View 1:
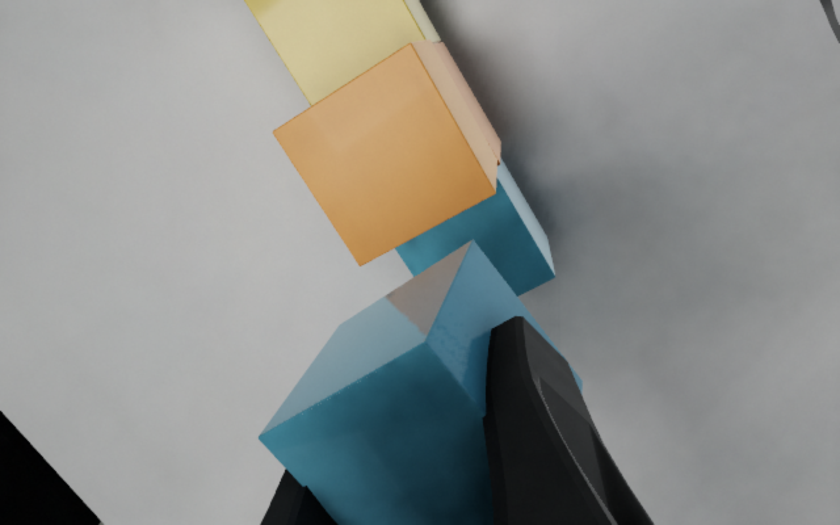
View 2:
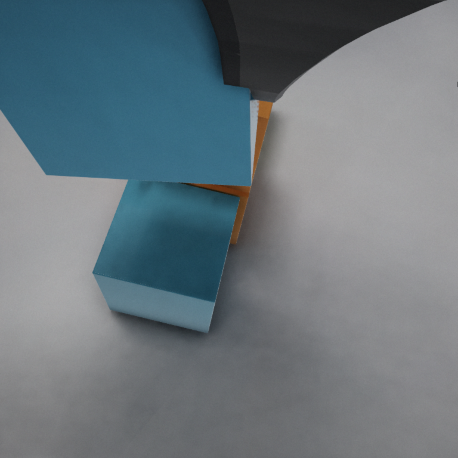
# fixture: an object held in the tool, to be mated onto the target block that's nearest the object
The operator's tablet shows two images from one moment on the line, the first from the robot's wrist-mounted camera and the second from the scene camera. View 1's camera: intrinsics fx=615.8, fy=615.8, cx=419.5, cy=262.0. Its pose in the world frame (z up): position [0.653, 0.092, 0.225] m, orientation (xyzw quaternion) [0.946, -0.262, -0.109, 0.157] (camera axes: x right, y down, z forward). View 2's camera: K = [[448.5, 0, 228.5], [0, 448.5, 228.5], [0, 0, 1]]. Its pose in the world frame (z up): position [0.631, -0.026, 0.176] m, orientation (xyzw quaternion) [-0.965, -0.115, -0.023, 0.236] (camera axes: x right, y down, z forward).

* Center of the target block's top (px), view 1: [470, 255]
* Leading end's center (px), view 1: [456, 351]
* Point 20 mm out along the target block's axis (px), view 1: [466, 279]
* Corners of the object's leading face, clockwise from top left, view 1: [338, 324], [473, 238], [583, 381], [442, 446]
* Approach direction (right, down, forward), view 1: [0.13, -0.35, 0.93]
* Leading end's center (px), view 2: [164, 103]
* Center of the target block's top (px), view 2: [170, 232]
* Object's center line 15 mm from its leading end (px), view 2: [149, 43]
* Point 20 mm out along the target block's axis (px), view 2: [169, 202]
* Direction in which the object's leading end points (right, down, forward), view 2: [0.05, 0.48, 0.87]
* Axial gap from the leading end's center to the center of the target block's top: 62.3 mm
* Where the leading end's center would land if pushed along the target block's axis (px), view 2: [169, 233]
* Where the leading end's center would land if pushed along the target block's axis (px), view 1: [470, 256]
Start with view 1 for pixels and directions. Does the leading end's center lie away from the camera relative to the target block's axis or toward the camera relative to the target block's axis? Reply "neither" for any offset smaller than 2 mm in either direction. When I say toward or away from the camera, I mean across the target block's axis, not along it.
neither
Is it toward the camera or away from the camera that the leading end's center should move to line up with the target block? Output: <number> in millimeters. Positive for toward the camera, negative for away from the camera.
+0.4
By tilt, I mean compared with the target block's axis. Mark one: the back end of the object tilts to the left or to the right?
left
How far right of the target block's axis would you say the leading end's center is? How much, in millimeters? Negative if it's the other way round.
+0.1
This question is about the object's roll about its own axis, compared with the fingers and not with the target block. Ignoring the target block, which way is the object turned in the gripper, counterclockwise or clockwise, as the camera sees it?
It's turned counterclockwise in the gripper.
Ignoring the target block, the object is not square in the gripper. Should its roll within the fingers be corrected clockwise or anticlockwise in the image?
Clockwise
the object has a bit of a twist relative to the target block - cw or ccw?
ccw
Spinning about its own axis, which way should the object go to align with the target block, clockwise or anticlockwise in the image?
It should go clockwise.
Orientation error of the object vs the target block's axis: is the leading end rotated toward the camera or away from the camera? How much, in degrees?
5° toward
